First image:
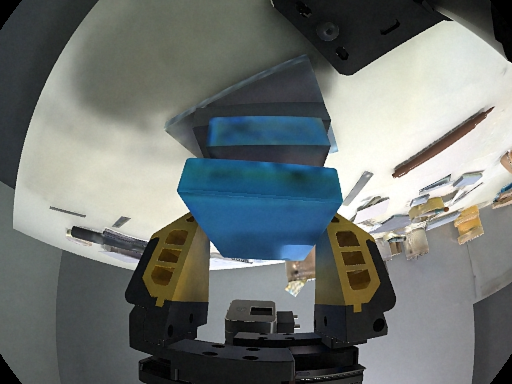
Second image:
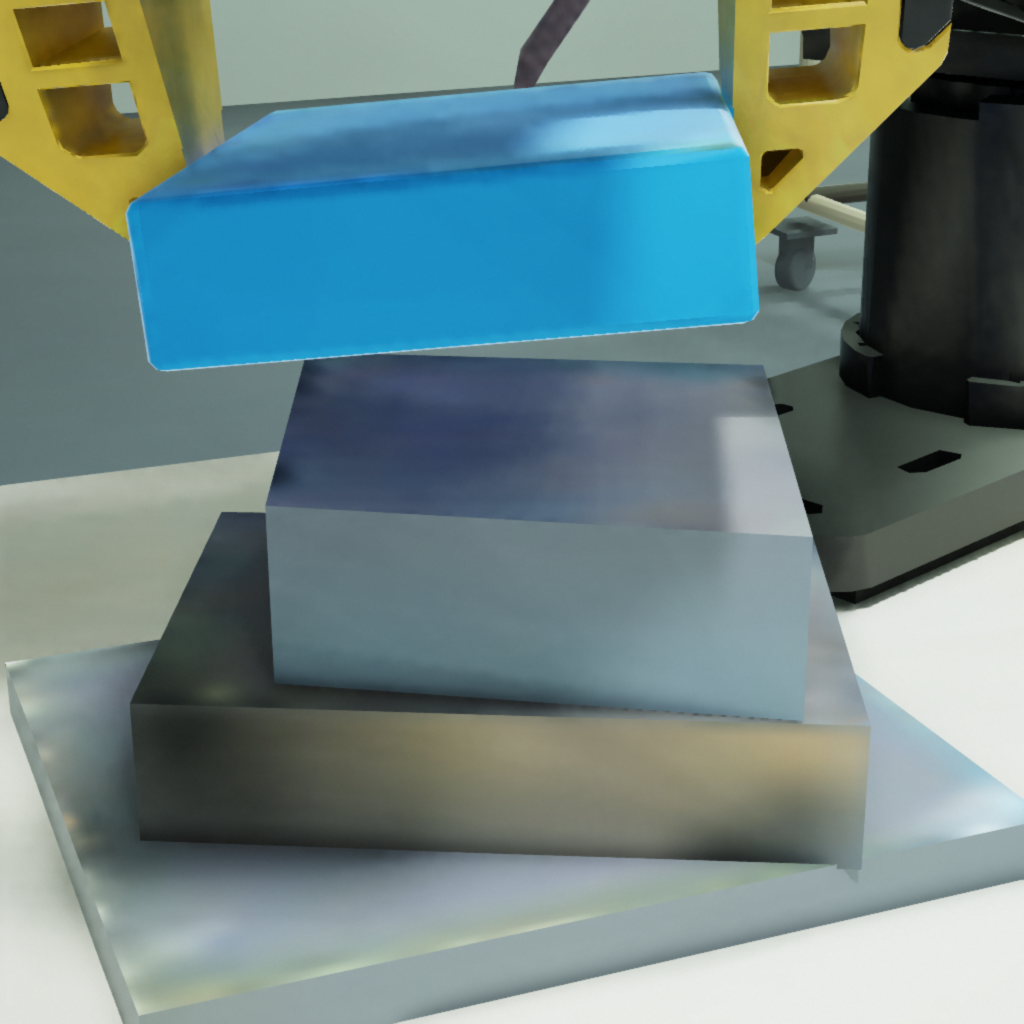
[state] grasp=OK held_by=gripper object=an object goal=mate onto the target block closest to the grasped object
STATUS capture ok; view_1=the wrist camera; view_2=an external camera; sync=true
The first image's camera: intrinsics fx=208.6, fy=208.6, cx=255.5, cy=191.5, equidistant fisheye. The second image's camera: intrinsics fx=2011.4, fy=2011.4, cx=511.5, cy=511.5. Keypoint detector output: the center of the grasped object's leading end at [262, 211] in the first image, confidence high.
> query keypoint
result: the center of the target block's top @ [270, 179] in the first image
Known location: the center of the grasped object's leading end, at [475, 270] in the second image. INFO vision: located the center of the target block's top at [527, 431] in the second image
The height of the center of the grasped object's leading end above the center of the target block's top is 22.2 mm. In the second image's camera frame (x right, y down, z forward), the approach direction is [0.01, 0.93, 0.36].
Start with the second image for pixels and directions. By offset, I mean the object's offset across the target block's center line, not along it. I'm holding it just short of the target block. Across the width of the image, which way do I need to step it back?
To the right.
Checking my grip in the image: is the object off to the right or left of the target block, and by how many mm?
Left, 7 mm
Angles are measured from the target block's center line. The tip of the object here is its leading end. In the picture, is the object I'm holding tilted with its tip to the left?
No
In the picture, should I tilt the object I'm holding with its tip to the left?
Yes
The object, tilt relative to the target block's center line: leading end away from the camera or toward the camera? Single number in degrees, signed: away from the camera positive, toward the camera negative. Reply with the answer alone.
-4.3
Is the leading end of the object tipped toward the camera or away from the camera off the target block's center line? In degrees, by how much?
4.3 degrees toward
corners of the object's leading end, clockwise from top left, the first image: [186, 157], [339, 160], [303, 239], [222, 236]
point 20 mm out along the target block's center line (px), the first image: [273, 206]
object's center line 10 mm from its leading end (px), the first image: [262, 225]
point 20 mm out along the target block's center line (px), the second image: [527, 286]
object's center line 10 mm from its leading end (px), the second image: [467, 194]
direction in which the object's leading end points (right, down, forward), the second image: [0.10, 0.95, 0.28]
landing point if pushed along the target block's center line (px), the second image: [477, 432]
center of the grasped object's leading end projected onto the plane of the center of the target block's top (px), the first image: [260, 180]
